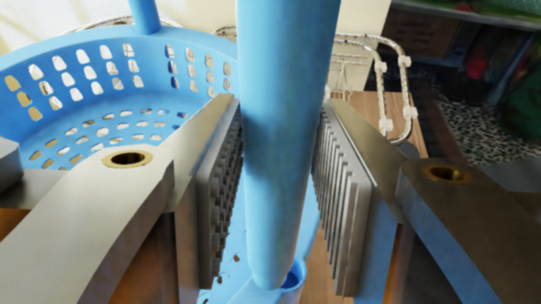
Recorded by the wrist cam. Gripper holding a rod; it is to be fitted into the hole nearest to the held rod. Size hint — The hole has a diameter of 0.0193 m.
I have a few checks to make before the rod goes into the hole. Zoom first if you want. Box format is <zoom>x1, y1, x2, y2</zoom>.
<zoom>220, 194, 330, 304</zoom>
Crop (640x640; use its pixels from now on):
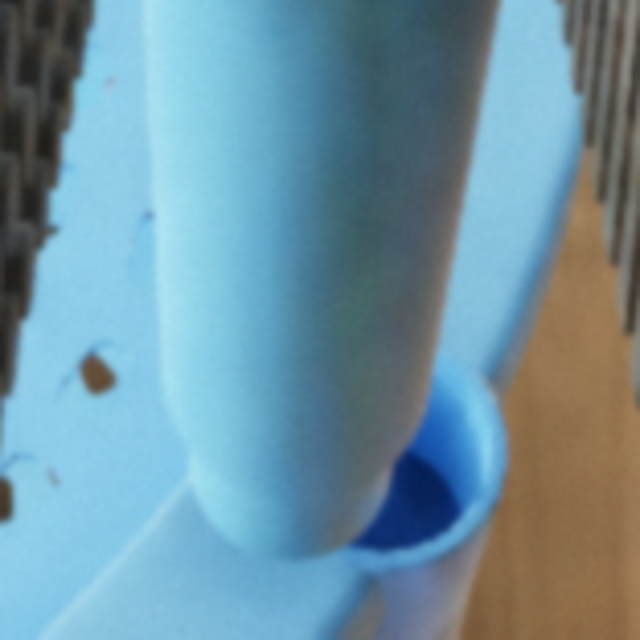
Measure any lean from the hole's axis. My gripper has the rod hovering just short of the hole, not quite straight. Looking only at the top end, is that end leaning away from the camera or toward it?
Away from the camera.
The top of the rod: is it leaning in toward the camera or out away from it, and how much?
Out away from the camera, 3 degrees
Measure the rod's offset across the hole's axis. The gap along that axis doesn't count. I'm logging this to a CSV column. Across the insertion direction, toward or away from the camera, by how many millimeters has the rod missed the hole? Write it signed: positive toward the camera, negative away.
6.0
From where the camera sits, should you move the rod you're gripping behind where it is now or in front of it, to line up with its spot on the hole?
Behind
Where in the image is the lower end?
(290, 463)
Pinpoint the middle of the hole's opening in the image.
(381, 441)
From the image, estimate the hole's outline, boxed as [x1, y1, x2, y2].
[273, 339, 488, 551]
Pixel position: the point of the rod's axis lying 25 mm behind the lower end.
(299, 333)
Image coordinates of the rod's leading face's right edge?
(390, 473)
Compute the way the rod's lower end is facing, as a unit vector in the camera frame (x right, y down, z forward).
[-0.03, 0.65, 0.76]
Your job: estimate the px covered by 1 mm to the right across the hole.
11.1
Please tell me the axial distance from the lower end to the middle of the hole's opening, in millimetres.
9.4
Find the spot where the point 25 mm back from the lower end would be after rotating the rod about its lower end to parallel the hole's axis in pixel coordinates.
(294, 349)
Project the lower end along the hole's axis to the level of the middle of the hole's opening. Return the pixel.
(289, 499)
